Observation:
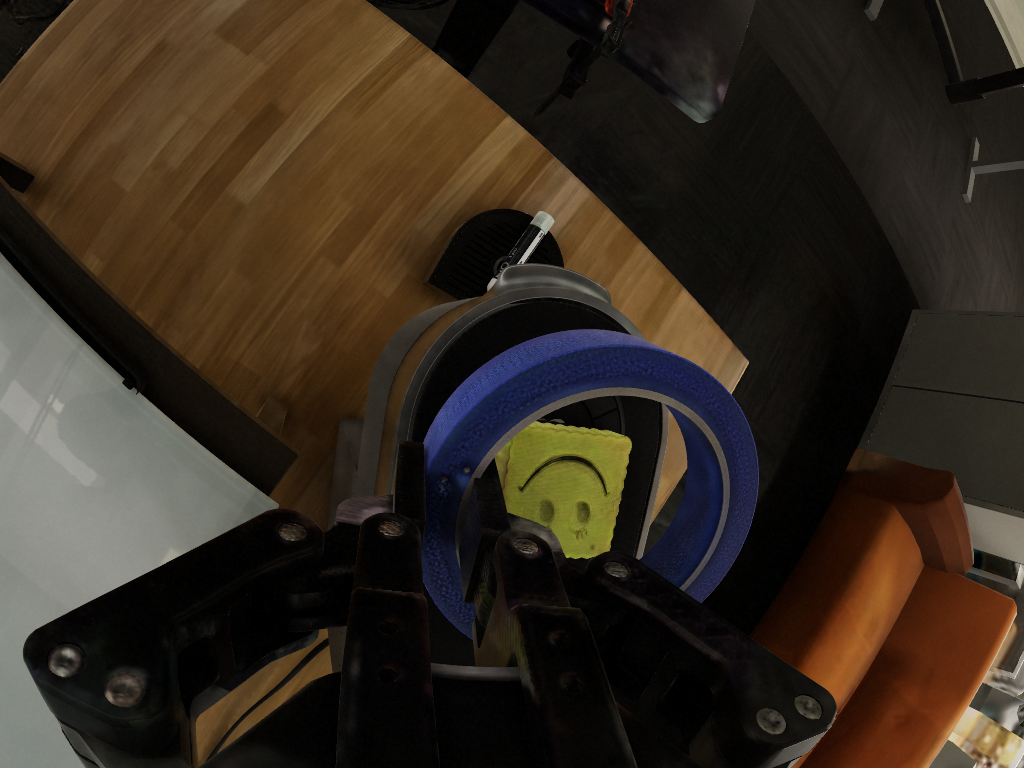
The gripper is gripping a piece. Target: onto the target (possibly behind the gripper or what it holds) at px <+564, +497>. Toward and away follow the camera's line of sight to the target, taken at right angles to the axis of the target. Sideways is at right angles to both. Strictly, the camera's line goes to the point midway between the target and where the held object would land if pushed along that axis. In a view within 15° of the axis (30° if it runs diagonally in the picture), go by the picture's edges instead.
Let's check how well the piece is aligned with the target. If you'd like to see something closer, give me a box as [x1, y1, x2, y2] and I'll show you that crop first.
[310, 260, 800, 750]
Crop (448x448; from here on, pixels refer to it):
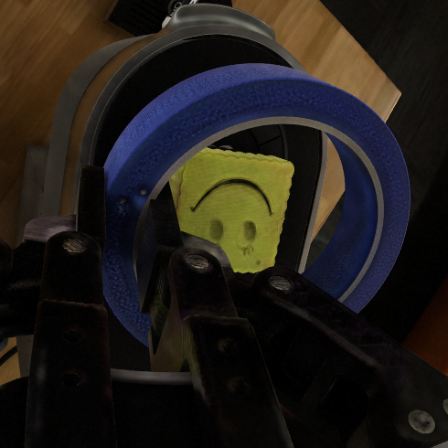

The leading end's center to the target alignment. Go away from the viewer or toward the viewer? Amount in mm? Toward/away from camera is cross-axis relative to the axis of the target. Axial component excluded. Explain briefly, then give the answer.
Leading end at (245, 211), target at (233, 216)
Gap along the axis ≈ 24.5 mm
Pushed straight on, it lands at (215, 194)
Its miss has a component of 26.8 px toward the viewer
Scale that way ≈ 2.16 px/mm
Offset = 26.8 / 2.16 = 12.4 mm
Final answer: away, 12.4 mm

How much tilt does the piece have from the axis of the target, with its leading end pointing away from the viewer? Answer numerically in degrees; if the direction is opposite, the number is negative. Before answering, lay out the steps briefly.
Leading end at (245, 211)
20 mm back along its center line: (263, 239)
If it were straight, that would be at (275, 229)
The difference has a component of 3.6 px toward the viewer
At about 2.55 px/mm, that's 3.6 / 2.55 = 1.4 mm
Its rear end leans asin(1.4 / 20) = 4° that way, so its leading end points away from the viewer
Final answer: +4

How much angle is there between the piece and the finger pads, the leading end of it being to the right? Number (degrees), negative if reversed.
0

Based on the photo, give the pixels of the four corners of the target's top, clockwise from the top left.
(184, 148), (297, 161), (273, 273), (163, 273)

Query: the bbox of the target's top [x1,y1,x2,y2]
[163, 148, 297, 273]

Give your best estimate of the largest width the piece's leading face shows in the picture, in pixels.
292 px

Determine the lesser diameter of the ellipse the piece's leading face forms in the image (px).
250 px

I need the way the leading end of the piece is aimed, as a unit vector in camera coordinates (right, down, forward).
[-0.17, -0.26, 0.95]

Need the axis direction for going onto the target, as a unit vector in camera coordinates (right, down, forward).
[-0.36, -0.10, 0.93]

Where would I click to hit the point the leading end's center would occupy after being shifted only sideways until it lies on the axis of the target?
(263, 236)
